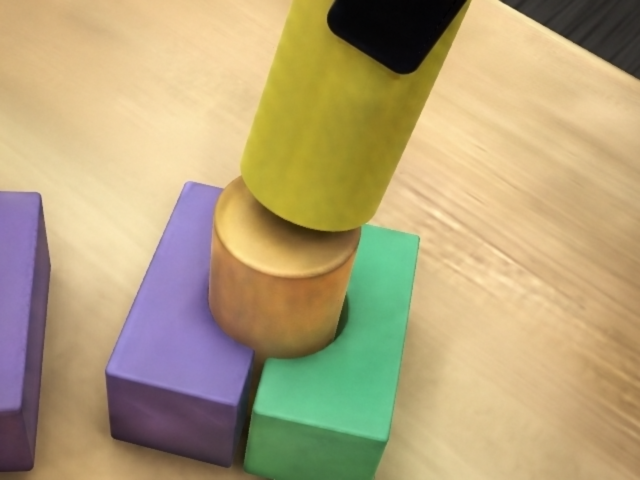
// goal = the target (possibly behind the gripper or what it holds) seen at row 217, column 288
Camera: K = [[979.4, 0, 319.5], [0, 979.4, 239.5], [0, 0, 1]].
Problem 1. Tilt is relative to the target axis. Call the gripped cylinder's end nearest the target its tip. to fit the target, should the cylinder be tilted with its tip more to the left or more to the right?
right
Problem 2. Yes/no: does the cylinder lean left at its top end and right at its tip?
no
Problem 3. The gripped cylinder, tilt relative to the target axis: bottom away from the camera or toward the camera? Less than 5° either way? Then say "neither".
Toward
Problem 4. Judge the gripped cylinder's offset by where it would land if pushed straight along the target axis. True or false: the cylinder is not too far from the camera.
False
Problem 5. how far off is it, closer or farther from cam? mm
farther, 6.8 mm
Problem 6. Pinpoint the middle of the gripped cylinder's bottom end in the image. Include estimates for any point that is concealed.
(309, 183)
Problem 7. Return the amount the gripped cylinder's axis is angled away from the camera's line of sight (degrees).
55°
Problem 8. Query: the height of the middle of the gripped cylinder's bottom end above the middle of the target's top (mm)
7.2 mm
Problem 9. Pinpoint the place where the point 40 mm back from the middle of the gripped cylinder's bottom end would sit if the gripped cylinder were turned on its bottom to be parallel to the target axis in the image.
(329, 67)
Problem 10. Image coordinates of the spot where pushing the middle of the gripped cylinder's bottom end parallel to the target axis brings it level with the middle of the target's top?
(306, 201)
